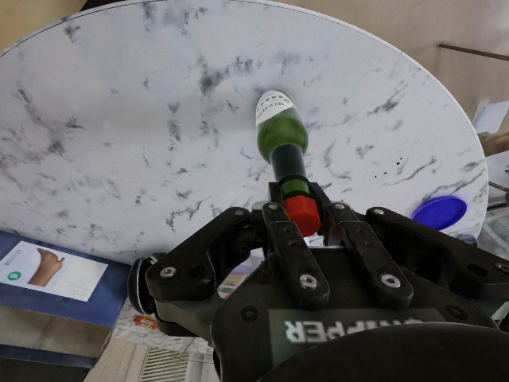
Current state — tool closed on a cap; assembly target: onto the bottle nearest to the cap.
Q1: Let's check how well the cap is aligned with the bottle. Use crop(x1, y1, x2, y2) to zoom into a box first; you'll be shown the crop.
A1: crop(250, 150, 350, 250)
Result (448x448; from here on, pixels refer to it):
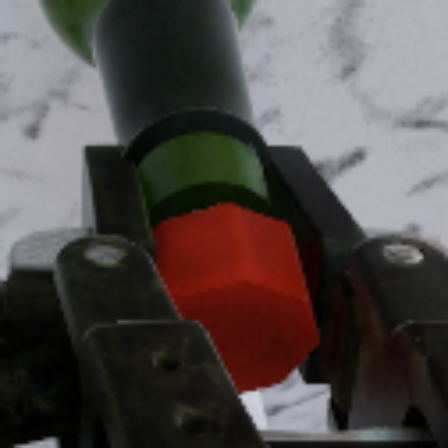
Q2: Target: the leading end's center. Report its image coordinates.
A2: [214, 269]
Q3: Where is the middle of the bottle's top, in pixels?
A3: [207, 235]
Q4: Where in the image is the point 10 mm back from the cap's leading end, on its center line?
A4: [226, 319]
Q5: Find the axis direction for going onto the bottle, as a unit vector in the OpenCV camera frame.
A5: [-0.01, -0.63, 0.78]
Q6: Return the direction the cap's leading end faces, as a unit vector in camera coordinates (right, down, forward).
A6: [-0.01, -0.62, 0.78]
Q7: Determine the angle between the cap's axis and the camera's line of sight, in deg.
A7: 44°
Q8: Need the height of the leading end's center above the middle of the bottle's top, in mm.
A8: 5 mm
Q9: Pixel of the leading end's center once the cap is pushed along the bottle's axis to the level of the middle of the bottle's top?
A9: [209, 246]
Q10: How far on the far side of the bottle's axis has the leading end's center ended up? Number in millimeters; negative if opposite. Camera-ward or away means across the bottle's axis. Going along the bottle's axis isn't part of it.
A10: +2
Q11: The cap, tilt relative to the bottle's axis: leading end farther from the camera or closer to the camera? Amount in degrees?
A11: farther, 1°
